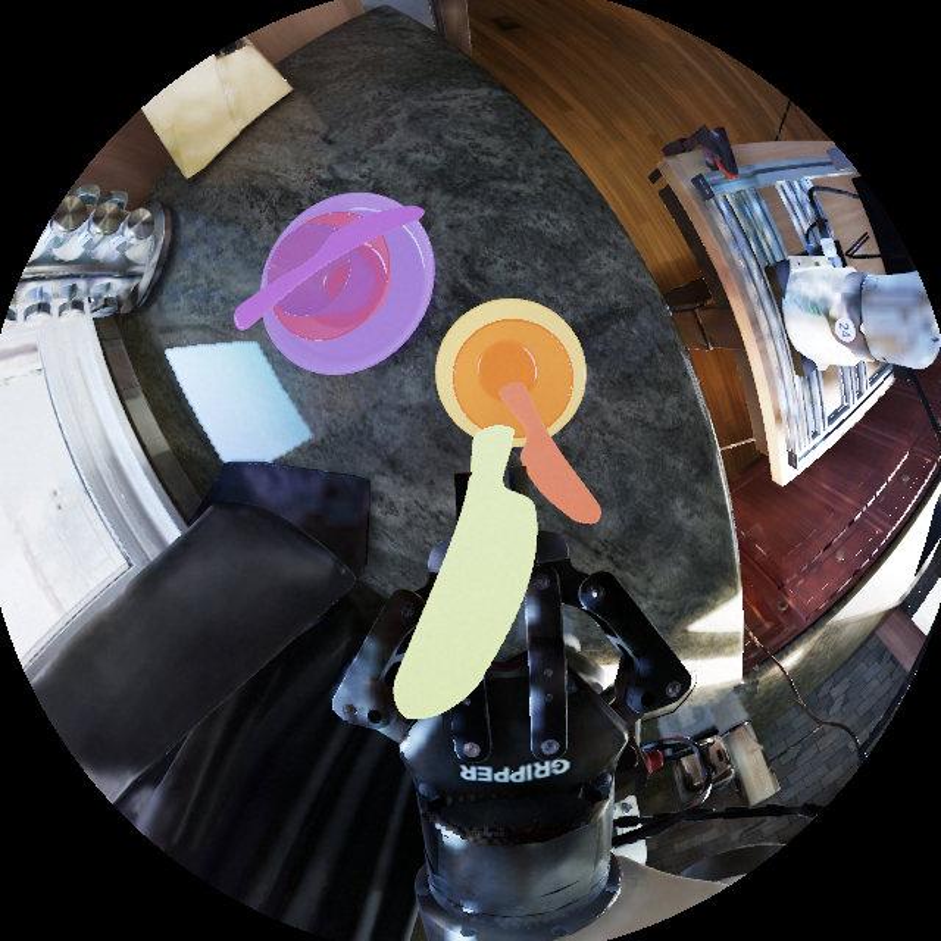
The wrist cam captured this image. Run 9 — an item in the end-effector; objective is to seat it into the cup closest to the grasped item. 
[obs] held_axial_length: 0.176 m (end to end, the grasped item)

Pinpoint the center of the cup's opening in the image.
(513, 379)
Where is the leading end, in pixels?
(495, 428)
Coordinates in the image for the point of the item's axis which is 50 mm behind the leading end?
(491, 452)
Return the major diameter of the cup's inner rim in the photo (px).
116 px
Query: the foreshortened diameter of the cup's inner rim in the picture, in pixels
113 px
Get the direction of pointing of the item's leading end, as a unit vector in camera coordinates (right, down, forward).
[0.11, -0.34, 0.93]
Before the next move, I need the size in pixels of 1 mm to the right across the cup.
1.6
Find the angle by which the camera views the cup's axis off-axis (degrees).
6 degrees
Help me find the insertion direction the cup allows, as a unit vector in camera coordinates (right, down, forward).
[0.05, -0.35, 0.94]
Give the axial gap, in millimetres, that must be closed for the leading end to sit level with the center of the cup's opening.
Hard to tell from nearly end-on: roughly 9 to 32 mm. A look from the side would help.
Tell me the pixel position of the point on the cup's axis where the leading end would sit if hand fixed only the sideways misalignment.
(515, 381)
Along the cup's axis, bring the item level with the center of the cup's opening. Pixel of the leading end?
(495, 423)
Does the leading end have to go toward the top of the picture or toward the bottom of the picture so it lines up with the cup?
up
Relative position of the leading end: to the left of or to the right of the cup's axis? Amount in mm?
left, 11.0 mm
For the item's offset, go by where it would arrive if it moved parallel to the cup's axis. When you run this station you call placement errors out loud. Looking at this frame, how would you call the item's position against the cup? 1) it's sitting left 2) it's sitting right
1
